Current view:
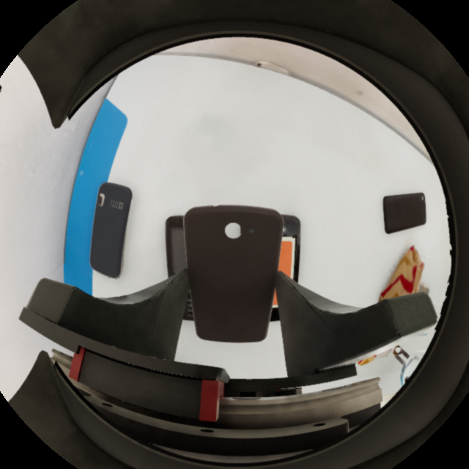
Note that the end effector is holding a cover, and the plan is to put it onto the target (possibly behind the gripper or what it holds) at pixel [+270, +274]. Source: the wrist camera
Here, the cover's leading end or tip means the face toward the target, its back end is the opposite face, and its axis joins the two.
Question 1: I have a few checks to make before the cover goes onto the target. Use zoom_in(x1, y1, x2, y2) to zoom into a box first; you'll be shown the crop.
zoom_in(170, 210, 380, 420)
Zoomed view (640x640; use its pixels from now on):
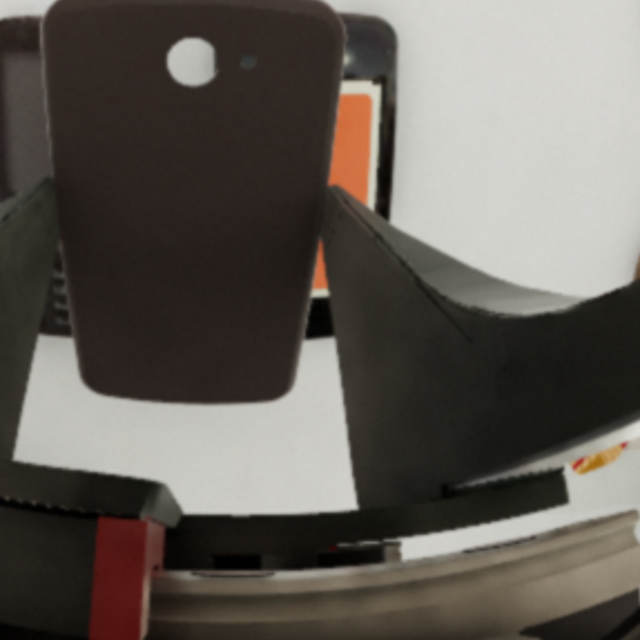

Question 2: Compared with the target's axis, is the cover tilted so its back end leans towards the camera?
No

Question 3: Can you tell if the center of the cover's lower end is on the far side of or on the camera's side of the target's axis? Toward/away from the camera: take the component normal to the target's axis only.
Camera's side

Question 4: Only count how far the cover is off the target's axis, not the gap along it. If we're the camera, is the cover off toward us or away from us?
toward us

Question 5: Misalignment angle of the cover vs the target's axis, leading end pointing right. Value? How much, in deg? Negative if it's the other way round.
4.0

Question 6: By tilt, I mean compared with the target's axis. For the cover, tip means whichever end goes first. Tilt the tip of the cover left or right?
Left

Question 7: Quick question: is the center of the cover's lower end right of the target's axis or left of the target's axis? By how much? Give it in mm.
38 mm left

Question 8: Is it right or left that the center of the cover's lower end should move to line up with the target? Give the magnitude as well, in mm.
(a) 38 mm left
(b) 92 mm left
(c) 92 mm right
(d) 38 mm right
d

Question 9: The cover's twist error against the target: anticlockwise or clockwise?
The twist error is clockwise.

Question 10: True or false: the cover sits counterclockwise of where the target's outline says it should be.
False.
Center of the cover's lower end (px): (189, 234)
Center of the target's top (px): (305, 195)
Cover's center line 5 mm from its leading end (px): (188, 245)
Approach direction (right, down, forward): [0.01, -0.13, 0.99]
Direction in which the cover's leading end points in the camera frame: [0.03, -0.35, 0.94]
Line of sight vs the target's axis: 21.7°
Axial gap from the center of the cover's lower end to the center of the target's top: 61 mm
